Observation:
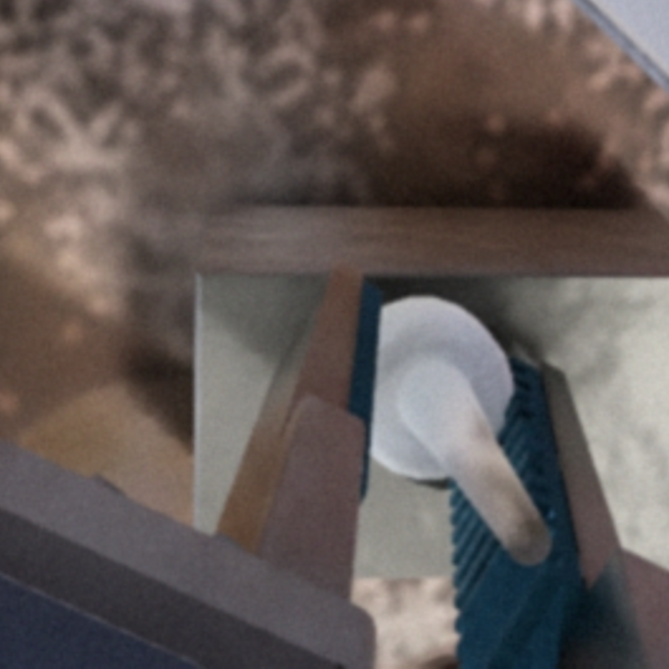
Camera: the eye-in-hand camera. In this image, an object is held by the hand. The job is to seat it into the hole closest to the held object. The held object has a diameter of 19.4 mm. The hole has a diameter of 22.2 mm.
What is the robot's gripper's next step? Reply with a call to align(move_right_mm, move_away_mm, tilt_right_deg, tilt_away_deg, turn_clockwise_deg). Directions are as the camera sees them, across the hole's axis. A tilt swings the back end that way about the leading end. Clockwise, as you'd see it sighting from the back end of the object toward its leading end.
align(3.7, 6.4, -5, 12, 0)
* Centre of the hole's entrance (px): [456, 407]
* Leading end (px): [418, 375]
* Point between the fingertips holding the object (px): [419, 375]
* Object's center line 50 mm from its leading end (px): [483, 473]
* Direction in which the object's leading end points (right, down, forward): [-0.14, 0.06, 0.99]
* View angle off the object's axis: 12°
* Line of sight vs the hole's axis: 24°
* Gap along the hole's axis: 2.3 mm
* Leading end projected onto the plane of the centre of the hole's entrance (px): [417, 367]
